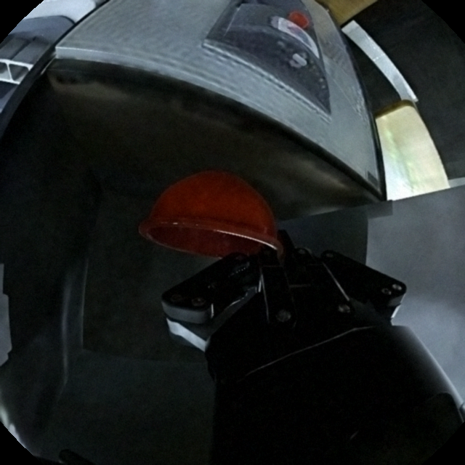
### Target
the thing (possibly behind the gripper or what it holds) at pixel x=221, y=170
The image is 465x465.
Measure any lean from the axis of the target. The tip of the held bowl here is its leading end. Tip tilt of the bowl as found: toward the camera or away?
As found, the tip is tilted 6° away from the camera.

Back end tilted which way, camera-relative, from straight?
Toward the camera.

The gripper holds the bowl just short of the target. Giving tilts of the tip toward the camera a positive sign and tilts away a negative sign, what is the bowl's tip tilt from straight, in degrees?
-6°
